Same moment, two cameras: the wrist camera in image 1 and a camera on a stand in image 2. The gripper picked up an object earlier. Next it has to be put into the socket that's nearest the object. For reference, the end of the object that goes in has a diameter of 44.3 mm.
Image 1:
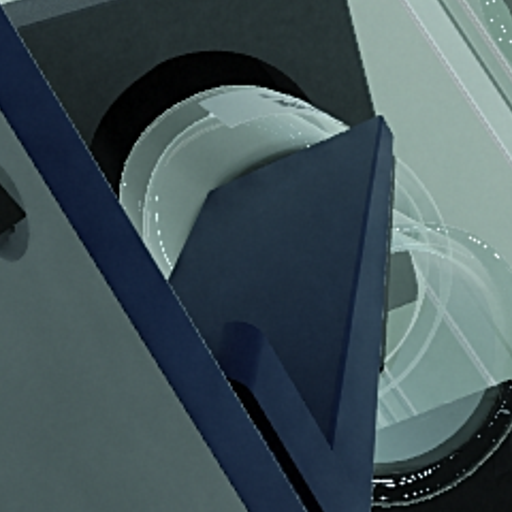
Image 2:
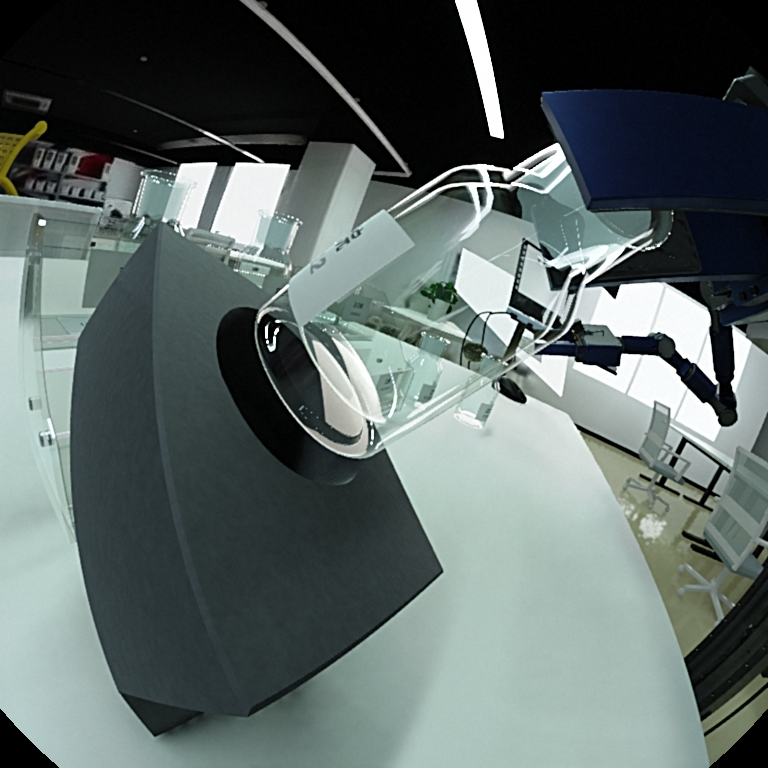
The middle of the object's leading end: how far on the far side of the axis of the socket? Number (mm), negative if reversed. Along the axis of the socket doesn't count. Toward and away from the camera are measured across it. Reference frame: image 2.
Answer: 5.0
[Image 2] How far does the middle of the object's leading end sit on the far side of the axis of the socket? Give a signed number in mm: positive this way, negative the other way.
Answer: 5.0
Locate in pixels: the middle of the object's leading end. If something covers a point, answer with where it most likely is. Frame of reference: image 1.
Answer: (232, 196)
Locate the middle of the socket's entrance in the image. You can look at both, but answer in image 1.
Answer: (210, 174)
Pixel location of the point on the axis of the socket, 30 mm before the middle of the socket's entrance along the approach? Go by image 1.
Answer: (250, 213)
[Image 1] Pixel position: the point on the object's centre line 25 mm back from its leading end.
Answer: (267, 231)
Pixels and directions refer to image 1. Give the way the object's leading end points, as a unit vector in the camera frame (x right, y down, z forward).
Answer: [-0.32, -0.09, 0.94]
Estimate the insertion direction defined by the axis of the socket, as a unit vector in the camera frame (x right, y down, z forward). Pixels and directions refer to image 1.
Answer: [-0.32, -0.09, 0.94]
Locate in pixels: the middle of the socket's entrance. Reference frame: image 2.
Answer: (297, 390)
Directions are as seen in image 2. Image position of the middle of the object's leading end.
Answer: (317, 379)
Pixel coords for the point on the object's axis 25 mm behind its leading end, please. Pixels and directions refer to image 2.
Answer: (404, 319)
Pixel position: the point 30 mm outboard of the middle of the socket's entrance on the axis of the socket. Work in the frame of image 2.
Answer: (407, 314)
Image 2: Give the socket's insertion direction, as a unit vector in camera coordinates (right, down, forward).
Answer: [-0.82, 0.53, 0.23]
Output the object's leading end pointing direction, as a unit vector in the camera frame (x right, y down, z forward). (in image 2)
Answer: [-0.82, 0.53, 0.23]
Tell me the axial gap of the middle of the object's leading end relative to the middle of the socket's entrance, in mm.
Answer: 3.5
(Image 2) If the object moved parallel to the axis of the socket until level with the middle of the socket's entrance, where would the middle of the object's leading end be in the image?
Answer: (306, 387)
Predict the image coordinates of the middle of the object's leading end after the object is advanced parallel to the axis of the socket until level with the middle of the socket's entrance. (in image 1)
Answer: (228, 192)
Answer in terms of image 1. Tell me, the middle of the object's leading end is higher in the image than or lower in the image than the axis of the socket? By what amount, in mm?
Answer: 3.8 mm lower
